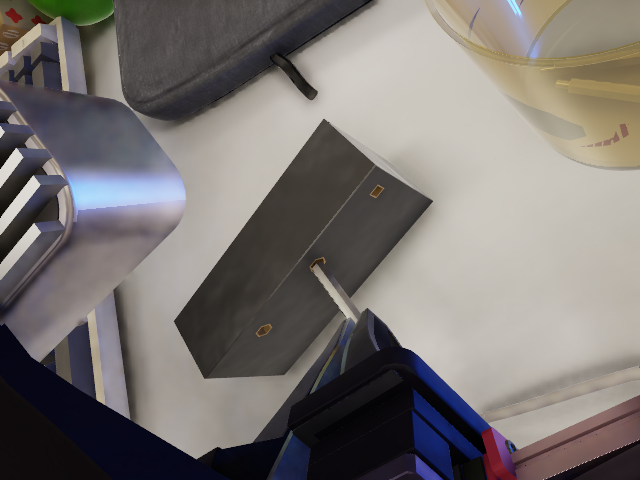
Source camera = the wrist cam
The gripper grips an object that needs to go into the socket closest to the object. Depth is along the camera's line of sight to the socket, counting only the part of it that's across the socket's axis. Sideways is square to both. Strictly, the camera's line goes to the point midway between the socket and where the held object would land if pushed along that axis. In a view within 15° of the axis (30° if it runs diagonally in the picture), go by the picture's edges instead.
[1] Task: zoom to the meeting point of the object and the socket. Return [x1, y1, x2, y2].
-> [260, 220, 360, 320]
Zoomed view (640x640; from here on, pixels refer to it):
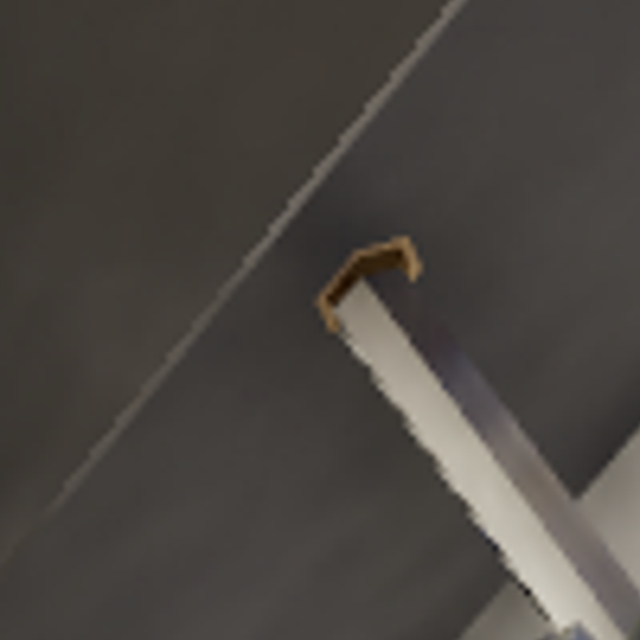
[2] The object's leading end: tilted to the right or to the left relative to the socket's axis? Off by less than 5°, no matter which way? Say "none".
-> none
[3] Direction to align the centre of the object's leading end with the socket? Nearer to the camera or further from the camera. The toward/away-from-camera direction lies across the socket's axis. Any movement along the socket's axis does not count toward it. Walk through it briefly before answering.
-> Leading end at (370, 298), socket at (369, 284)
Gap along the axis ≈ 2.6 mm
Pushed straight in, it lands at (345, 268)
Its miss has a component of 26.9 px nearer to the camera
Scale that way ≈ 8.9 px/mm
Offset = 26.9 / 8.9 = 3.0 mm
Final answer: Further
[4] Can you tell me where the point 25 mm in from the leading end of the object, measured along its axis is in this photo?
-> (606, 624)
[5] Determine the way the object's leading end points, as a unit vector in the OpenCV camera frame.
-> [-0.51, -0.67, 0.54]
